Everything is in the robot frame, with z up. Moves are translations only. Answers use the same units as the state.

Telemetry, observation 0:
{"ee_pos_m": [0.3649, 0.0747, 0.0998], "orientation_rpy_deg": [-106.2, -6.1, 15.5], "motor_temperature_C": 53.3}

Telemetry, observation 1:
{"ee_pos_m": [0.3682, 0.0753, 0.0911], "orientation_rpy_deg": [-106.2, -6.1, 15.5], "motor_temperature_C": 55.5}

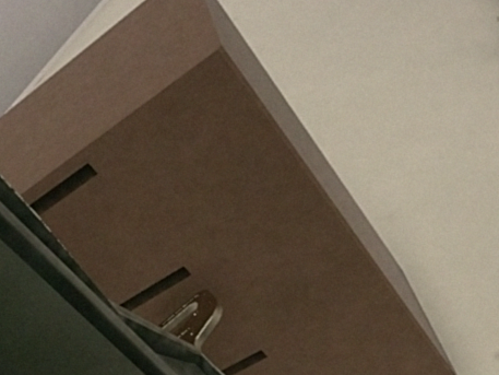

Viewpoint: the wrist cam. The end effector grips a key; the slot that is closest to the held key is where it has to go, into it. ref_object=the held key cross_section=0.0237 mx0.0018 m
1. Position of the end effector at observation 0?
[0.3649, 0.0747, 0.0998]

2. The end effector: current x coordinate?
0.3682 m
